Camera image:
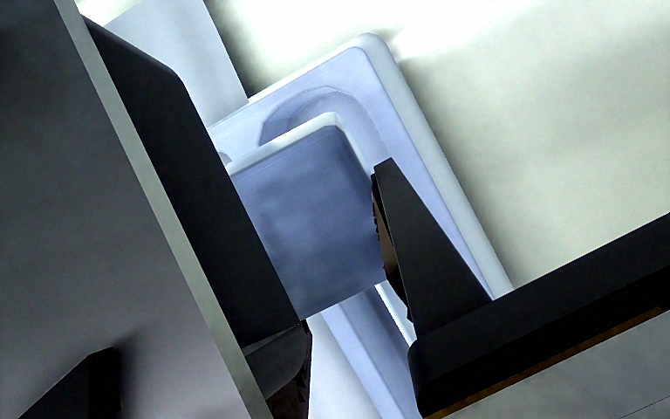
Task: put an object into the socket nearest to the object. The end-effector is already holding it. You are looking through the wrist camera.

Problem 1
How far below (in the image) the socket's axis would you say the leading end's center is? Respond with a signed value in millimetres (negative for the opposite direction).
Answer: -7
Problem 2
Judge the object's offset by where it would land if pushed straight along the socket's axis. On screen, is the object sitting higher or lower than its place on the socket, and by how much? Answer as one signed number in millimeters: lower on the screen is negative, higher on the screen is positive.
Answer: +7 mm
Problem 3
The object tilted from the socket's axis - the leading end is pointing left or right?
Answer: left
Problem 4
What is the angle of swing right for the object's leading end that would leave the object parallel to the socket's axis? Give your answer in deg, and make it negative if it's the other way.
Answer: 12.2
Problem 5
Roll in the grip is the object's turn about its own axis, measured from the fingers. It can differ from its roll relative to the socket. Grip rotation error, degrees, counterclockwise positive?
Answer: -2.1°
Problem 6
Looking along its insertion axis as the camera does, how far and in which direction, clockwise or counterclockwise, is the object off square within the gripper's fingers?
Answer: It's 2.1° clockwise off square in the fingers.
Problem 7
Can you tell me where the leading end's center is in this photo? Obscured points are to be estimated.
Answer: (313, 203)
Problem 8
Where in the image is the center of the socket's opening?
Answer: (325, 160)
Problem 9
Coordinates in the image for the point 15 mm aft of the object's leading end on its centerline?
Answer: (311, 226)
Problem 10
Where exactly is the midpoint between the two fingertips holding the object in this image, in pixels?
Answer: (338, 258)
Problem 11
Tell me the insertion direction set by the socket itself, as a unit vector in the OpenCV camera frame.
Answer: [0.20, -0.29, 0.94]
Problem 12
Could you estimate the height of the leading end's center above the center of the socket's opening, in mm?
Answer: 68 mm
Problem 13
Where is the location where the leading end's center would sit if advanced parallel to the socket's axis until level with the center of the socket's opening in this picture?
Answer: (365, 141)
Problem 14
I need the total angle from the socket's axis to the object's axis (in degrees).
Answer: 12.2°
